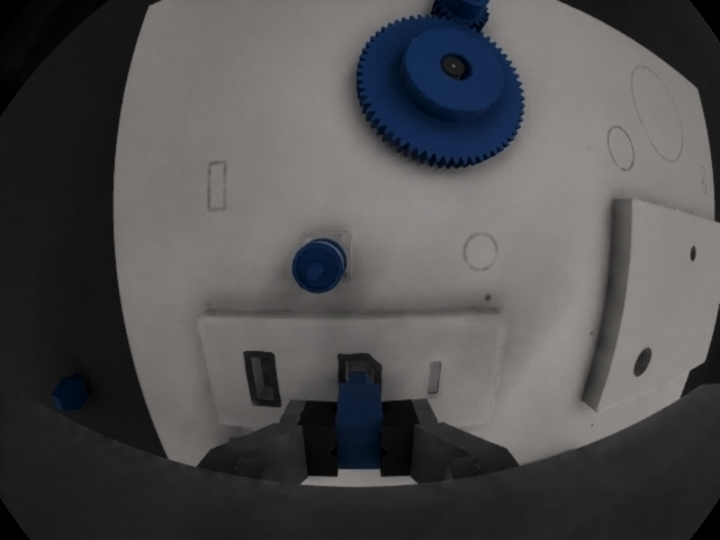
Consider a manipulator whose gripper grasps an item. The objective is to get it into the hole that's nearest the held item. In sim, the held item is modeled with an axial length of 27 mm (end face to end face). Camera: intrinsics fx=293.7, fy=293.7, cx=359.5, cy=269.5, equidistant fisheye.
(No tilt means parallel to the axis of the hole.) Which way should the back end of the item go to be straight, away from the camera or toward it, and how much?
Toward the camera, 4 degrees.
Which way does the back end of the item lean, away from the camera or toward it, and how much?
Away from the camera, 4 degrees.
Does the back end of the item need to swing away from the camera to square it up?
No
